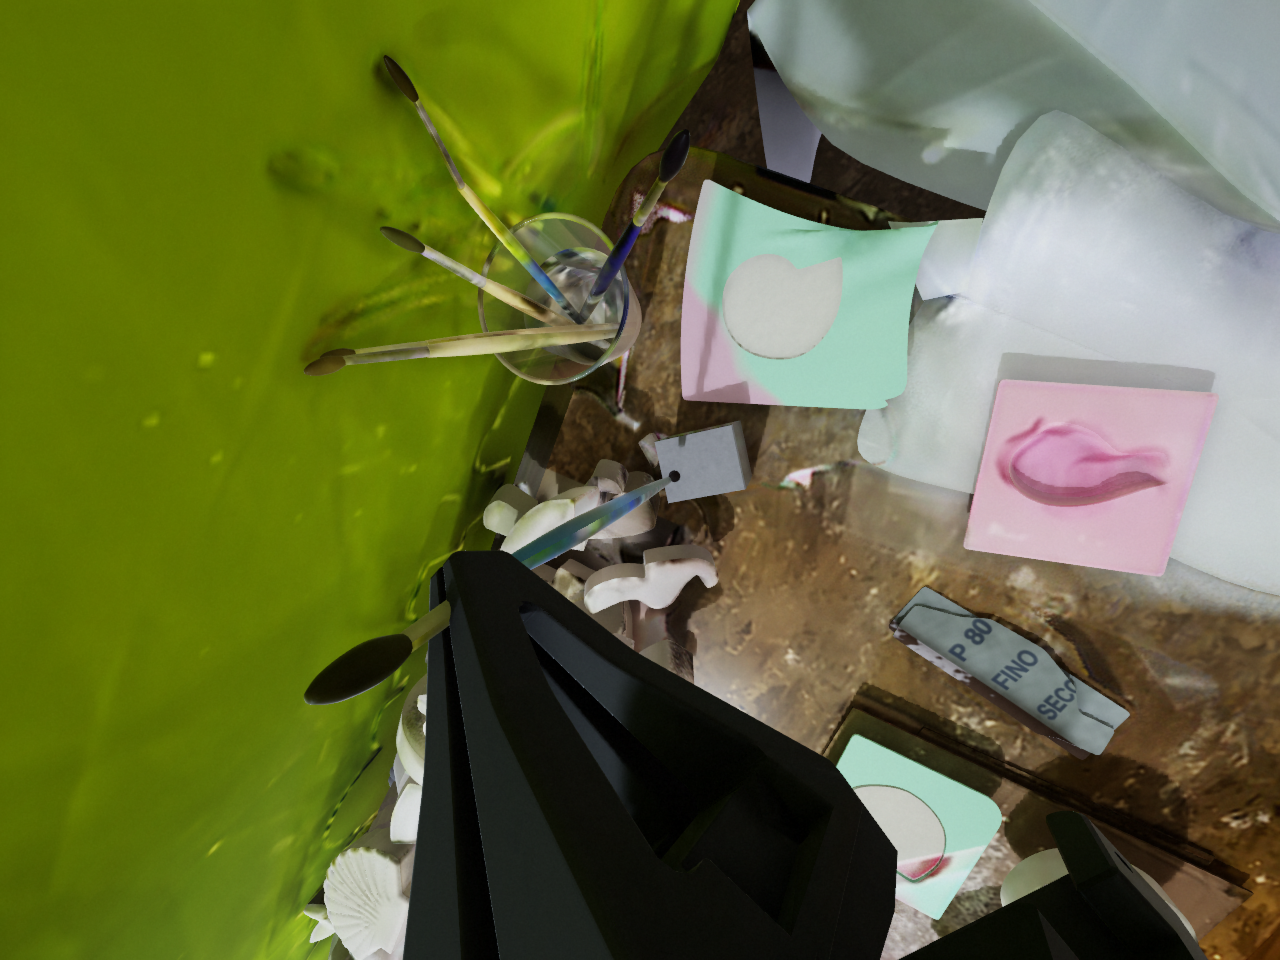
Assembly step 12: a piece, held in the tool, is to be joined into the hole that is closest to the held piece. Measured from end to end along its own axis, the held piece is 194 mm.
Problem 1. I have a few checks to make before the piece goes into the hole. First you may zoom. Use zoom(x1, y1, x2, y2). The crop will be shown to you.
zoom(610, 430, 710, 530)
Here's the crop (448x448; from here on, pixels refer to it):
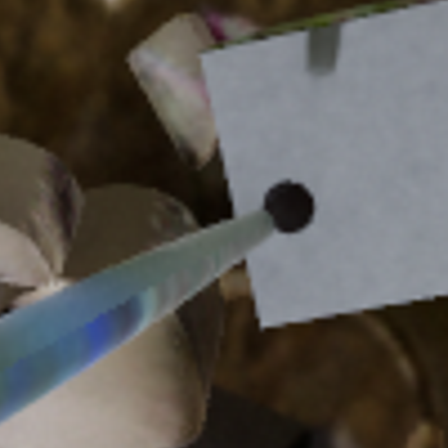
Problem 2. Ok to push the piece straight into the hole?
Yes. It's lined up and straight, so guide it straight in.
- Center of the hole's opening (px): (288, 207)
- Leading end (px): (259, 225)
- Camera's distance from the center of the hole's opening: 26.2 cm
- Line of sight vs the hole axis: 15 degrees
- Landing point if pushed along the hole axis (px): (292, 203)
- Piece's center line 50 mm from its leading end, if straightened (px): (131, 312)
